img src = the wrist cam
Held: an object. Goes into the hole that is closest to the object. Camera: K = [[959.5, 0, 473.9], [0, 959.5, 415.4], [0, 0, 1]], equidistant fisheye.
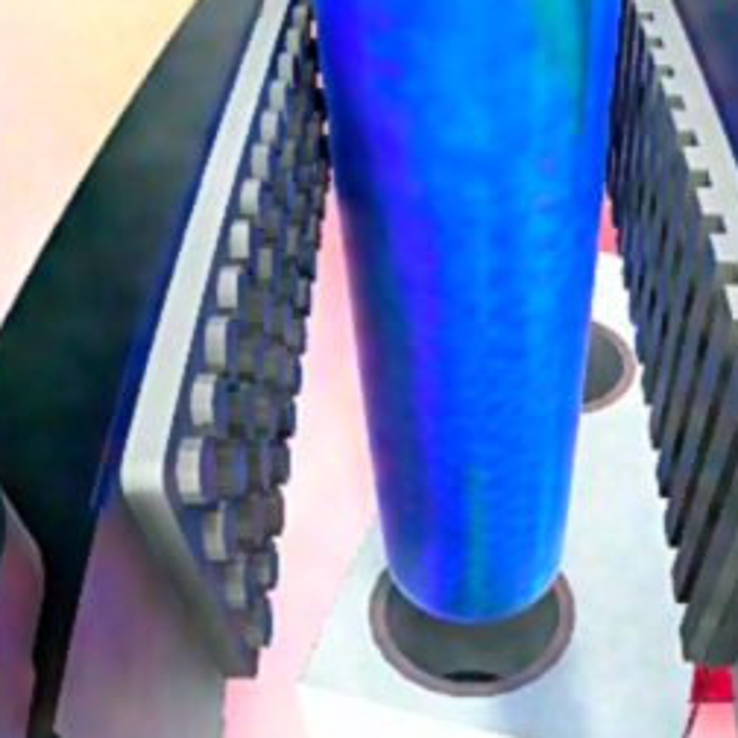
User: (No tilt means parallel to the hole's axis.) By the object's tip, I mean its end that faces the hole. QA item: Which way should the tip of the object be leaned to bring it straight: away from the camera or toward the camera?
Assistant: The tip should be leaned 5.7° toward the camera.
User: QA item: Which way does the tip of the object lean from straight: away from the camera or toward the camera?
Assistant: The tip leans 5.7° away from the camera.
